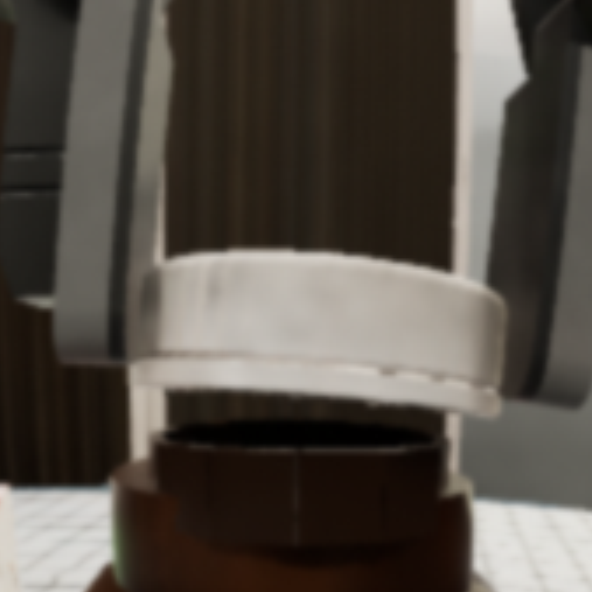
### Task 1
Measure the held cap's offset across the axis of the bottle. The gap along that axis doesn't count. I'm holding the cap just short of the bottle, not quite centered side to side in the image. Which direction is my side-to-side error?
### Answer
Rightward.
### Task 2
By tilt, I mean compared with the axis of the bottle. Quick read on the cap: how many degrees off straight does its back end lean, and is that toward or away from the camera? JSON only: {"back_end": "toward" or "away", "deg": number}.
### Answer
{"back_end": "away", "deg": 5}
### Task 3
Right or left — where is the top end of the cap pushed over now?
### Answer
It is pushed over to the right.
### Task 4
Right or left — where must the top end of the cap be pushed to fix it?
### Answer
It must be pushed to the left.
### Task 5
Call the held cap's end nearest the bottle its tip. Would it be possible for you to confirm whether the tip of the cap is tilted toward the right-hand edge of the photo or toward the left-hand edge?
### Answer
It is tilted toward the left-hand edge.
